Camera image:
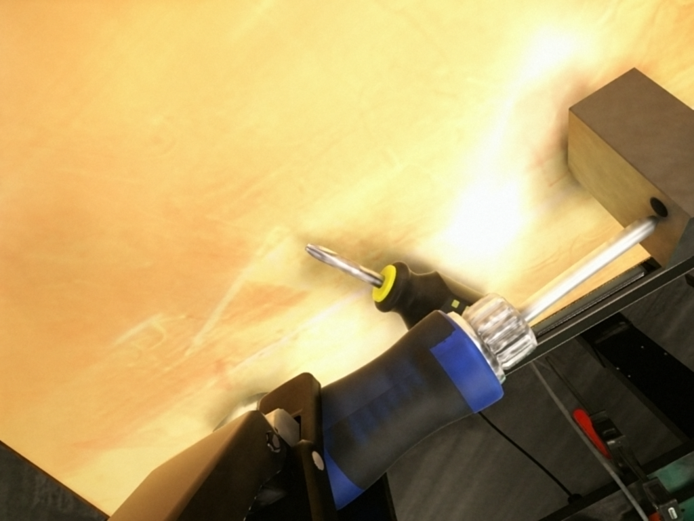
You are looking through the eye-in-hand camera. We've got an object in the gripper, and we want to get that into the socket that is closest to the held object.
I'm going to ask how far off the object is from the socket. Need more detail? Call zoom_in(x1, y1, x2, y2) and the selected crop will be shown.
zoom_in(544, 170, 694, 320)
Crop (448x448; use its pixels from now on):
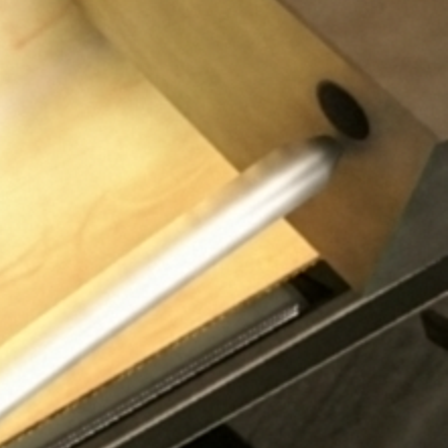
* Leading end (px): x=331, y=145
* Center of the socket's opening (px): x=343, y=112
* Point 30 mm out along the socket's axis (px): x=90, y=255
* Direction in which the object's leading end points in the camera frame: [0.82, -0.58, -0.02]

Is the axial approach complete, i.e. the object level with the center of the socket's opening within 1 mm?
Yes
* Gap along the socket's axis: 0 mm
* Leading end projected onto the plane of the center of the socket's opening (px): x=334, y=143

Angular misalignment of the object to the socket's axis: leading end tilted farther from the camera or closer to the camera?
Farther

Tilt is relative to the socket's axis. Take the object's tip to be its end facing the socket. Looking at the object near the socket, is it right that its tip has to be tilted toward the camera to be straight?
Yes

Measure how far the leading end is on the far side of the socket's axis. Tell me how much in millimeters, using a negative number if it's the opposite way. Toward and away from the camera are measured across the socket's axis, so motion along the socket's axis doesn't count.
6

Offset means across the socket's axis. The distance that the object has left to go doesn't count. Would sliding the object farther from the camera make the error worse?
Yes

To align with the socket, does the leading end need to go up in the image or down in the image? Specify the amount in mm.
3 mm up

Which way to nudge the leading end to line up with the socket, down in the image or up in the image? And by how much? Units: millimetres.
3 mm up
